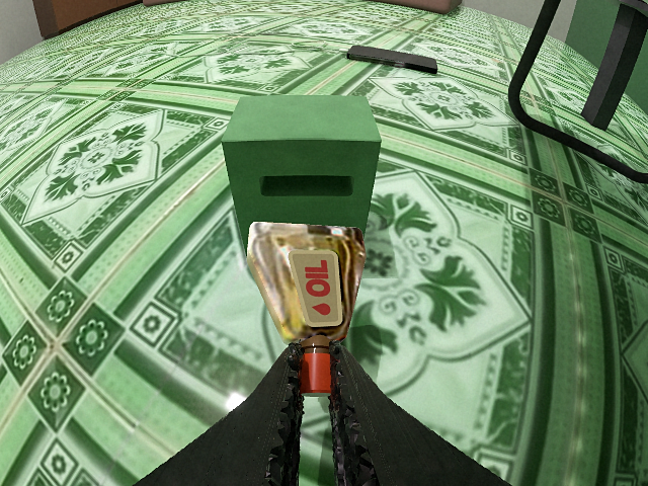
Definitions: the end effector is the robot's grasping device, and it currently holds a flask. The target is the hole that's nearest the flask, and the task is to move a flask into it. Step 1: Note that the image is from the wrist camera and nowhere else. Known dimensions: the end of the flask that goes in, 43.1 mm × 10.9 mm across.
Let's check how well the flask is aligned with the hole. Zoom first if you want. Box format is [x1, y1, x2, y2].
[40, 20, 440, 420]
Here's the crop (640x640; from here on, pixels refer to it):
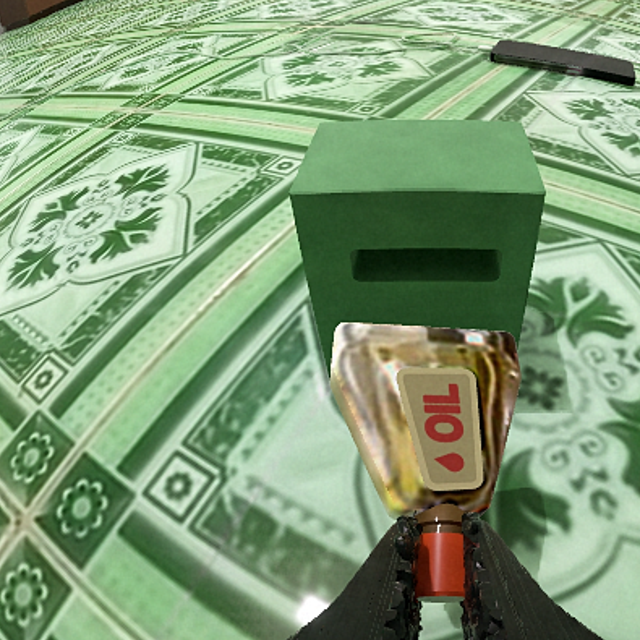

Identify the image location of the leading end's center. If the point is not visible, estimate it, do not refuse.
(424, 336)

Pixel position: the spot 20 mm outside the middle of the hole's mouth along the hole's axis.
(425, 312)

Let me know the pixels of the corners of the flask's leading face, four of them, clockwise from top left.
(336, 318), (514, 328), (501, 353), (333, 345)

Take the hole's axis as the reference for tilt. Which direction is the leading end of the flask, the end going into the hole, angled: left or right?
left

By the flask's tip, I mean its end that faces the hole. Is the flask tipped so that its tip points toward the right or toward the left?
Its tip points toward the left.

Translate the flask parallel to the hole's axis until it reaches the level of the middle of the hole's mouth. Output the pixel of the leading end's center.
(425, 243)

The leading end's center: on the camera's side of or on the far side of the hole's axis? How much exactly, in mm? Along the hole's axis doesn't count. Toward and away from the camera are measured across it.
camera's side, 7.9 mm

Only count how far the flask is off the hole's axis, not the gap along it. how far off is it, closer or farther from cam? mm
closer, 7.9 mm

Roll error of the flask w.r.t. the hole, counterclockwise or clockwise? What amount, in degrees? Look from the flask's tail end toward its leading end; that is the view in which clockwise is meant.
clockwise, 11.3°

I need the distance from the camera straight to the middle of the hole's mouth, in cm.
15.3 cm

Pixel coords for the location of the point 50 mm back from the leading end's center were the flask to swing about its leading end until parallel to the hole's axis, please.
(424, 541)

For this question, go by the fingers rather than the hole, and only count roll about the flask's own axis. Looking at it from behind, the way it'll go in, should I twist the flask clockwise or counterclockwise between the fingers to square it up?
counterclockwise

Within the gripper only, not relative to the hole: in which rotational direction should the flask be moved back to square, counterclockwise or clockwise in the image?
Counterclockwise

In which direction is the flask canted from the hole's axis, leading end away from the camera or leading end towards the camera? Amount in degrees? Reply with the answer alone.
towards, 6.8°

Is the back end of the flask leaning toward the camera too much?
No

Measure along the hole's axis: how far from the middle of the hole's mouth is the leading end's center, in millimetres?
36.3 mm

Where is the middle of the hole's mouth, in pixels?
(426, 265)

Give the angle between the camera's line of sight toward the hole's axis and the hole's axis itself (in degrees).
39.3°

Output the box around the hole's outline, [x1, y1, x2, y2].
[348, 249, 503, 281]
